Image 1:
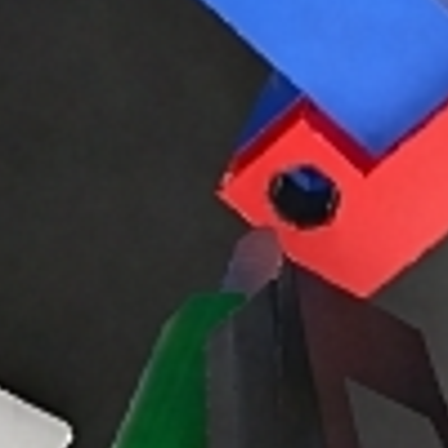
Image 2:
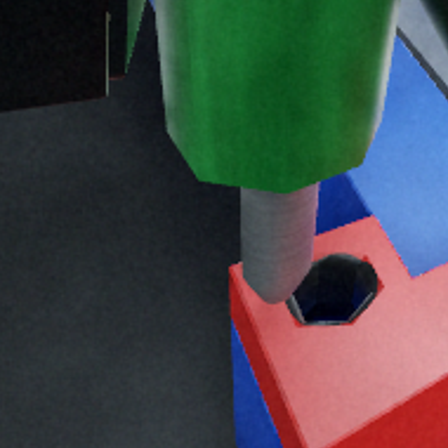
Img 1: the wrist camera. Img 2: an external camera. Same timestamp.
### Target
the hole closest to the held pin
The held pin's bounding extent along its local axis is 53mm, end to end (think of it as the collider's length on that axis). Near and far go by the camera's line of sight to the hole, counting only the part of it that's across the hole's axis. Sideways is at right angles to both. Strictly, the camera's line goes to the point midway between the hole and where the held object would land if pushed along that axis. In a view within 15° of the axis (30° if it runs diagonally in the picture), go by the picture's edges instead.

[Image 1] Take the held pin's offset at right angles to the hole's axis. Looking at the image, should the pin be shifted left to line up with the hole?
No

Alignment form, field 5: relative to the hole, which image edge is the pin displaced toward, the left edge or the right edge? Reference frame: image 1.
Left edge

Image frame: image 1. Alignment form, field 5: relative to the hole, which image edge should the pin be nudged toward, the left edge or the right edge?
Right edge

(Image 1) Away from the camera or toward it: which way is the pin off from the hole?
away

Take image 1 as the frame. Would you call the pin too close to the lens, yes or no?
No

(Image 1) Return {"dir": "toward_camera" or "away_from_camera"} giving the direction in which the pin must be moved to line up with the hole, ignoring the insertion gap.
{"dir": "toward_camera"}
